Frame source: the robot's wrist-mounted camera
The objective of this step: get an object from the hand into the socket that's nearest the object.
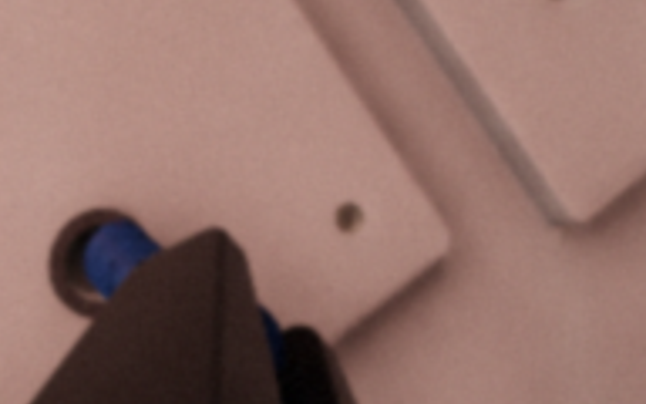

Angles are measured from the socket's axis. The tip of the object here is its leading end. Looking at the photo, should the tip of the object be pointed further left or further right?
It should be pointed further right.
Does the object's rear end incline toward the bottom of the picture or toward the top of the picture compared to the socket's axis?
down
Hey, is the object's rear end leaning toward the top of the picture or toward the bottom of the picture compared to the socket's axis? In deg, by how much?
down, 19°
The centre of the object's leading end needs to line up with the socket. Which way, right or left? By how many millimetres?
left, 1.3 mm
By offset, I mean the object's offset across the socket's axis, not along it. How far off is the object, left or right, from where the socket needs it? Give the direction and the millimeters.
1.3 mm right
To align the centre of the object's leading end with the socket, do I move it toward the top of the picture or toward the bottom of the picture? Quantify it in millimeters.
down, 1.3 mm
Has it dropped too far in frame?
No
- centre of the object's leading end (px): (114, 253)
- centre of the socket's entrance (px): (101, 262)
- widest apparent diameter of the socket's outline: 78 px
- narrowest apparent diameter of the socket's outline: 72 px
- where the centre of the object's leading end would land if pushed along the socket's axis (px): (112, 251)
